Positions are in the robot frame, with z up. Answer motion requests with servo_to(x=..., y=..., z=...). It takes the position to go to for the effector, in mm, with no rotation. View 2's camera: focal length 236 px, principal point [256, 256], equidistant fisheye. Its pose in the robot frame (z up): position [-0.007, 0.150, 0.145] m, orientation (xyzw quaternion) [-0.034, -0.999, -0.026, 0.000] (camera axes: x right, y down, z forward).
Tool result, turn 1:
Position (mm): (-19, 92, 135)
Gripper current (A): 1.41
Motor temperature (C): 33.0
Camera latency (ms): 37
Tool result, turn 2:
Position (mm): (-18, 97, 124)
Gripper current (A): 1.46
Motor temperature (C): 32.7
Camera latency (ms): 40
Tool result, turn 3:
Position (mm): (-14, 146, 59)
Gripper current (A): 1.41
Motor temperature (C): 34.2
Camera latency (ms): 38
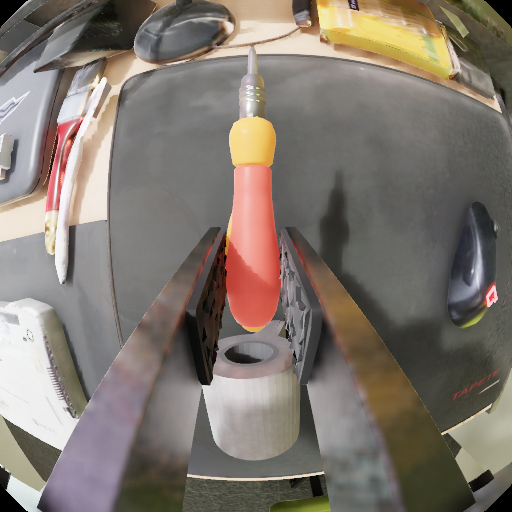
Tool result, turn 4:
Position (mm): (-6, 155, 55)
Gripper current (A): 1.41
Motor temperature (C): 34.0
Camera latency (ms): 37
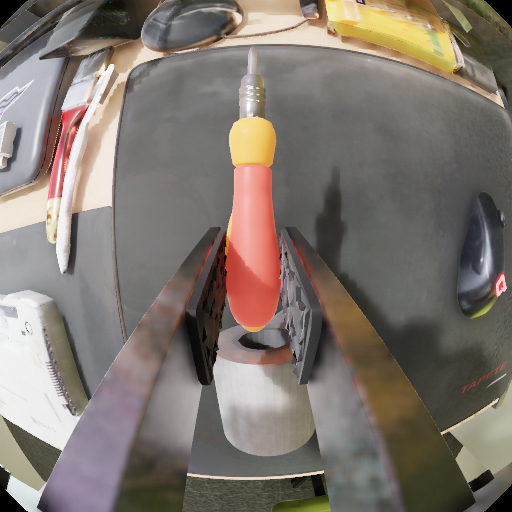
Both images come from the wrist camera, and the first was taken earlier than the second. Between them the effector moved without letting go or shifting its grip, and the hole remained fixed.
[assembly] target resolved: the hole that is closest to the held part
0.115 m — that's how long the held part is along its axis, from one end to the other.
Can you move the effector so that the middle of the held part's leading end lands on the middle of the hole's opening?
servo_to(x=-10, y=165, z=43)
